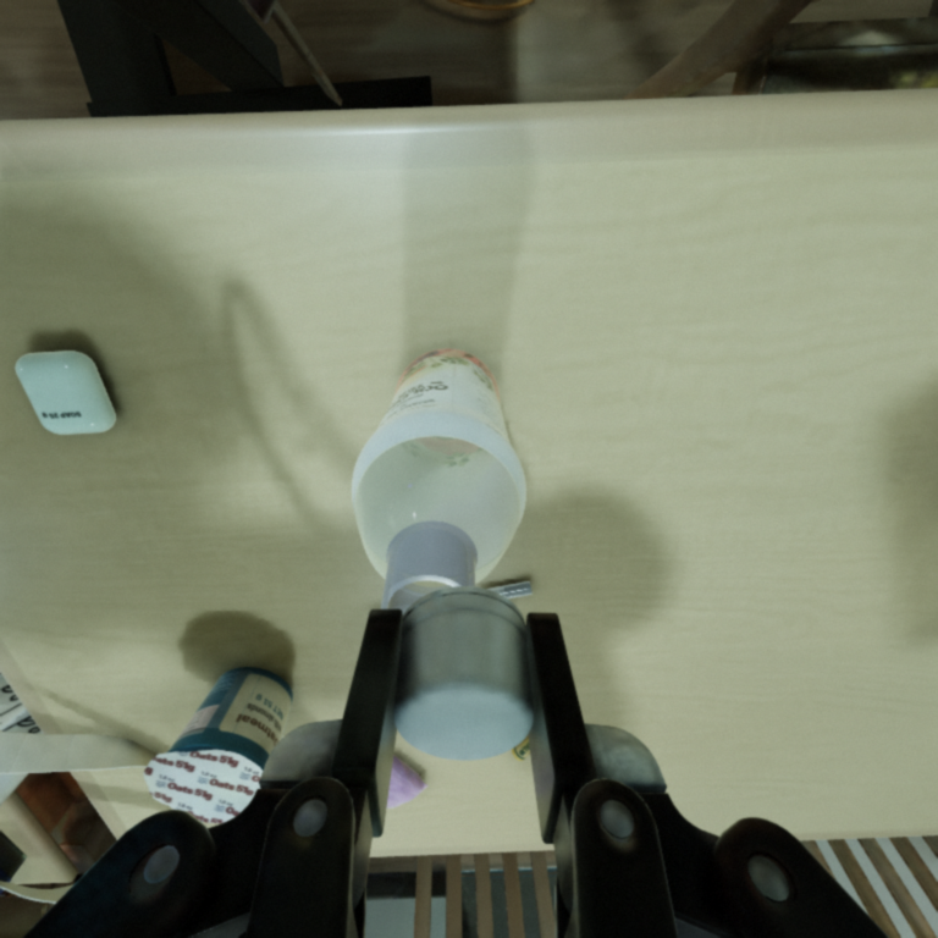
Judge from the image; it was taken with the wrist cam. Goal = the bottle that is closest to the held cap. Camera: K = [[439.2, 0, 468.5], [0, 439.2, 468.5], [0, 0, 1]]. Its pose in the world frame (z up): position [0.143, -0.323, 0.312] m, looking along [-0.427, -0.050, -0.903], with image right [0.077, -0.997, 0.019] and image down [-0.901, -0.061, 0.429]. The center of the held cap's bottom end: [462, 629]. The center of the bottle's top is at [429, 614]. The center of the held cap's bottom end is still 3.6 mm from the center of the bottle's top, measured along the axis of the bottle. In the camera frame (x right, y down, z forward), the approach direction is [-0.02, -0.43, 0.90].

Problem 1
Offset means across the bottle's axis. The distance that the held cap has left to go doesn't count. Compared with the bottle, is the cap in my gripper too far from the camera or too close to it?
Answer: It's too far from the camera.

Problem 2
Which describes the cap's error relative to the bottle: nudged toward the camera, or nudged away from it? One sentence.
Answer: It's nudged away from the camera.

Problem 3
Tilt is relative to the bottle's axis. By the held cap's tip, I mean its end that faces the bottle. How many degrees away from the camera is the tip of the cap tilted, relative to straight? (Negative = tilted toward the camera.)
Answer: -6.2°

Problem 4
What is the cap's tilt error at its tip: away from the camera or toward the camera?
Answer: The tip is off by 6.2° toward the camera.

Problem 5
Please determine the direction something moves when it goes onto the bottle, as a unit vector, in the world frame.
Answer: [0.00, 0.00, -1.00]

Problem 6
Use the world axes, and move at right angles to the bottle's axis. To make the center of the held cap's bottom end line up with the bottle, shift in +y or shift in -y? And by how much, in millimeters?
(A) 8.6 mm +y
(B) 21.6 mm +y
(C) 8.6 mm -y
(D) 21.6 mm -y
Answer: A

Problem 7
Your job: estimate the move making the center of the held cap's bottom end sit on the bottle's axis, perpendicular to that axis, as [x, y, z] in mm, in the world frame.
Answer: [1.0, 8.6, 0.0]

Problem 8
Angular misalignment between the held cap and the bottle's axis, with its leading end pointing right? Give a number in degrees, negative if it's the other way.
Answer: 0.6

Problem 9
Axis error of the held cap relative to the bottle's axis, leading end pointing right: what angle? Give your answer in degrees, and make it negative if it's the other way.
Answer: 0.6

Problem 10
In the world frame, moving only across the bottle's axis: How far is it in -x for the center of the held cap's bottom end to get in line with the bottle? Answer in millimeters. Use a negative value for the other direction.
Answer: -1.0
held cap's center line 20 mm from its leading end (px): [461, 707]
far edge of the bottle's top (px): [428, 649]
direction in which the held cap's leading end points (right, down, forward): [0.00, -0.52, 0.85]
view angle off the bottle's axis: 43.8°
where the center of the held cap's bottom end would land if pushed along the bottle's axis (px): [462, 618]
